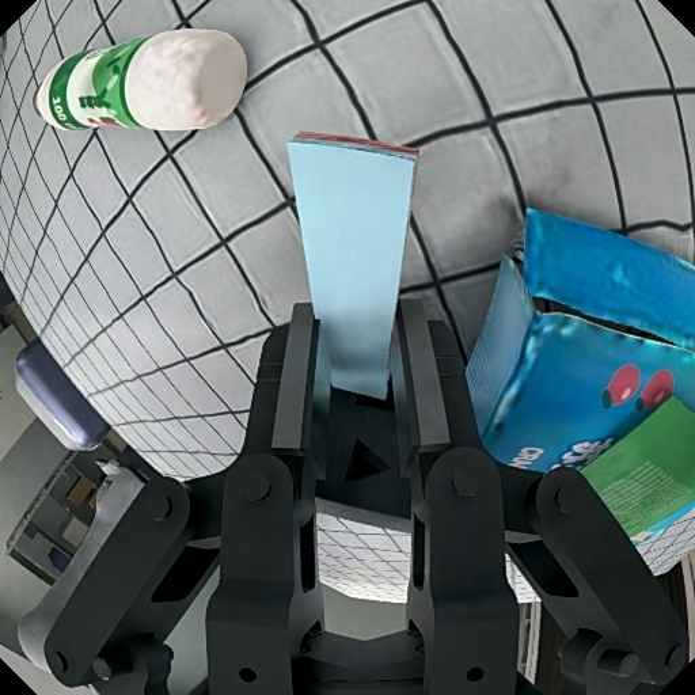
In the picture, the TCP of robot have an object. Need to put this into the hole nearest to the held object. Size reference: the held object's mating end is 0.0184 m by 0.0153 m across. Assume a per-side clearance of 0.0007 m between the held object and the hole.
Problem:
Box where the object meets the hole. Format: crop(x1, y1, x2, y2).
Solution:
crop(200, 160, 500, 460)
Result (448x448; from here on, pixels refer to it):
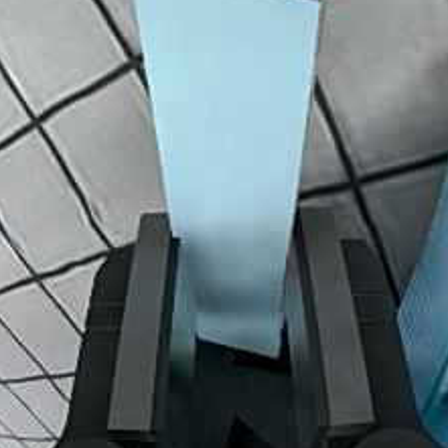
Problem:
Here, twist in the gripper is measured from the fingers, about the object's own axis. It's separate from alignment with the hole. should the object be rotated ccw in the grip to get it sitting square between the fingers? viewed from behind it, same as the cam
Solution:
yes
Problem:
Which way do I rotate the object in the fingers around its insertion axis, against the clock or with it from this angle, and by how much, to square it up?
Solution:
Against the clock, 17°
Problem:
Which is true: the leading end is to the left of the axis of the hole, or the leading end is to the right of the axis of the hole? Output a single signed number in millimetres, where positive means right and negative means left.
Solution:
-6.6
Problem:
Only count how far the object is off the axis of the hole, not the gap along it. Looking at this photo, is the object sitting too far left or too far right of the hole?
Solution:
It's sitting too far left.
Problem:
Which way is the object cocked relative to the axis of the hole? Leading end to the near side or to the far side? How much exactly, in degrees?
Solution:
far side, 12°
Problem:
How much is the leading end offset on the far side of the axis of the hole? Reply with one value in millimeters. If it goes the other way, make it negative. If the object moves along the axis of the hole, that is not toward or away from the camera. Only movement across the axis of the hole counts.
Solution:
3.4
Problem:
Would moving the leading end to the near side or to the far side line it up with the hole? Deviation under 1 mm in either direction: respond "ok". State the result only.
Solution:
near side
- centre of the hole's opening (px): (275, 338)
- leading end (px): (245, 314)
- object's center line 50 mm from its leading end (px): (239, 161)
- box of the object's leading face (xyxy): [195, 274, 293, 357]
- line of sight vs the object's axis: 22°
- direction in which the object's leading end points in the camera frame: [0.06, 0.44, 0.89]
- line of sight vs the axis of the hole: 31°
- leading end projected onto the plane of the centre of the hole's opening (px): (245, 324)
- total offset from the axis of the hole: 7.4 mm
